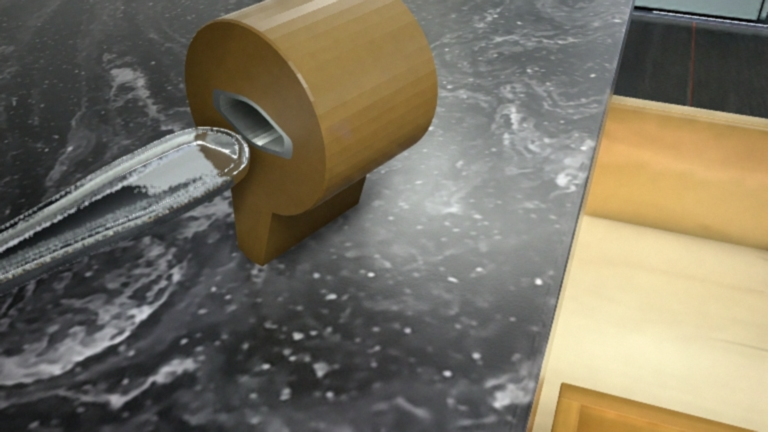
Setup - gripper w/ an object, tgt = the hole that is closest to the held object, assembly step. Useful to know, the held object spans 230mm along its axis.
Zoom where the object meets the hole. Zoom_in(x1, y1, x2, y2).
zoom_in(0, 0, 370, 370)
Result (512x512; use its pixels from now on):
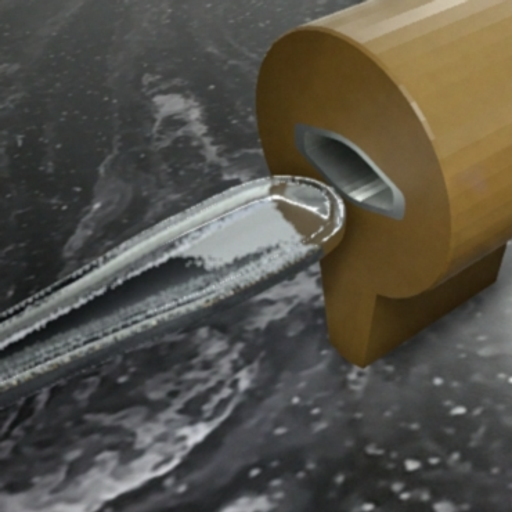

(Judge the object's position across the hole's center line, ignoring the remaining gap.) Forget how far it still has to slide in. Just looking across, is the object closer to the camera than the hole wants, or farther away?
farther away

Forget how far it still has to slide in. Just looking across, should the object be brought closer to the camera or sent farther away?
closer

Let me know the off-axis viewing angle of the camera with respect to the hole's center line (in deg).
57°

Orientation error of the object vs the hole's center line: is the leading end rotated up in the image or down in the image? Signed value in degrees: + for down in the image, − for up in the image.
+1

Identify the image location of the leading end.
(333, 194)

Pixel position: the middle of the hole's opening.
(347, 170)

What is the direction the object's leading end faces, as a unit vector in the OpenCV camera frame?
[0.67, -0.44, 0.60]

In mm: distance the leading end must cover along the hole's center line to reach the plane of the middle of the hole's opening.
1.4 mm

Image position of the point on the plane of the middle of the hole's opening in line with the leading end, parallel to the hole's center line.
(339, 191)

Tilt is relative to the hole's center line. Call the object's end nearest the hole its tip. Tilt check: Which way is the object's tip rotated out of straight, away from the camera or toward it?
The tip is rotated 2° toward the camera.

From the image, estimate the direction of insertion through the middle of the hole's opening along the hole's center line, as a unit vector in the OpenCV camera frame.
[0.64, -0.45, 0.62]
